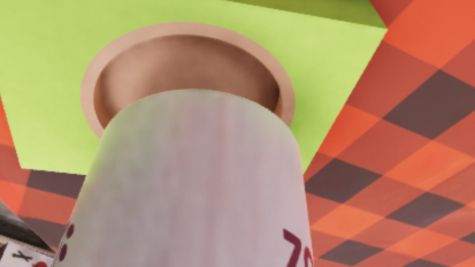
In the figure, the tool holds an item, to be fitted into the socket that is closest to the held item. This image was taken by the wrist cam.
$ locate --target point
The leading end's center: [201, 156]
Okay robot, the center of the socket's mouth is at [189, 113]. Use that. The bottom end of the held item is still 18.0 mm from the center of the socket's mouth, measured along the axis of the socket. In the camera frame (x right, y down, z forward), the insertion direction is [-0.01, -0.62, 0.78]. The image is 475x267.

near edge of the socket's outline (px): [194, 34]
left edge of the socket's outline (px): [91, 106]
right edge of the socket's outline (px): [282, 120]
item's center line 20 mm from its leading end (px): [196, 200]
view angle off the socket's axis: 48 degrees
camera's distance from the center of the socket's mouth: 16.0 cm
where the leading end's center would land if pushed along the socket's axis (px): [203, 123]
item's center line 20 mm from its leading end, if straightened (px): [198, 200]

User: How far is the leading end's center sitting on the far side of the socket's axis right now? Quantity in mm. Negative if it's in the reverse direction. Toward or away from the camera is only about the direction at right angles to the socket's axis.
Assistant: 6.2

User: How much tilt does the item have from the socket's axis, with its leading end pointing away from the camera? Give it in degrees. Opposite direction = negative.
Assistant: -1

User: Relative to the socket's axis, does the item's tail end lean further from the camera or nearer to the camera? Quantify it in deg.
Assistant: 1 degree further

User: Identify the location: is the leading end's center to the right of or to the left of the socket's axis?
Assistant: right

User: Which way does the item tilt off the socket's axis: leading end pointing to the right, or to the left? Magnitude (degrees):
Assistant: 2 degrees right

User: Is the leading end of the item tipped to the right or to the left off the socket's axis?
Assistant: right
